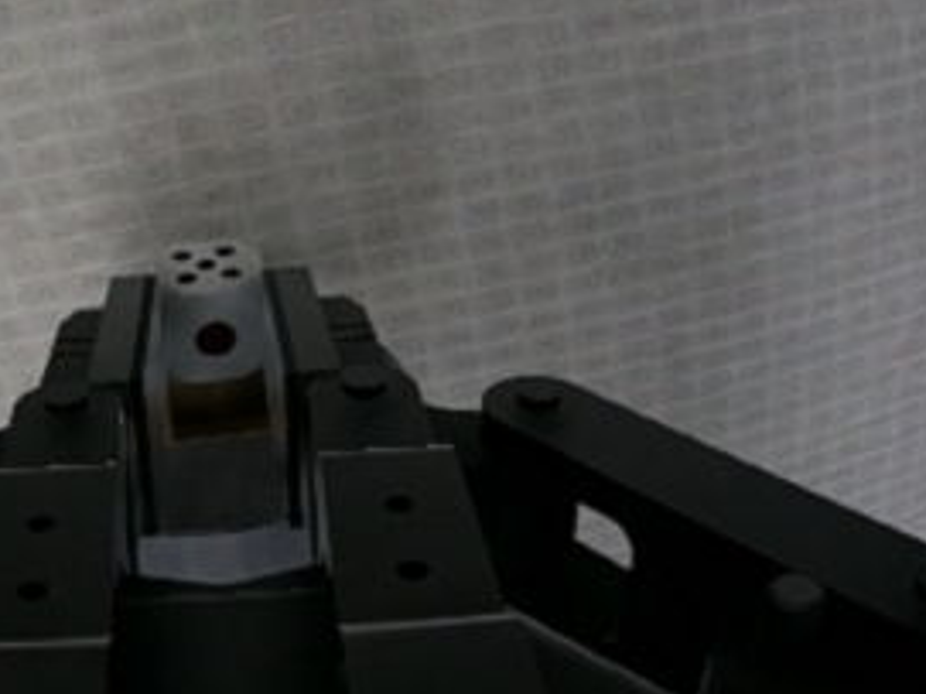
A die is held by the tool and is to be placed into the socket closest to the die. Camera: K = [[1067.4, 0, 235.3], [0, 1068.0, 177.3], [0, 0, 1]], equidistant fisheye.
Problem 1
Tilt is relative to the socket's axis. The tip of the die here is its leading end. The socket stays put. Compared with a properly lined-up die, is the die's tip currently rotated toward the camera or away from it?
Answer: The tip is rotated 4° away from the camera.

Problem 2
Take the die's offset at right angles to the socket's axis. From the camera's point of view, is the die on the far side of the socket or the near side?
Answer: The near side

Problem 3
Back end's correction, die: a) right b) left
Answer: b

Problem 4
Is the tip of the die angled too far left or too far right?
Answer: Too far left

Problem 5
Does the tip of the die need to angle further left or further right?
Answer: Further right

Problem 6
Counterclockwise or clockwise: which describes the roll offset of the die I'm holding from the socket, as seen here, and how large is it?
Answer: Counterclockwise, 6°.

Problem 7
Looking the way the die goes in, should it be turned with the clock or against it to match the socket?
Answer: With it

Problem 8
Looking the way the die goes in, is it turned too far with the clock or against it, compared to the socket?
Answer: Against it
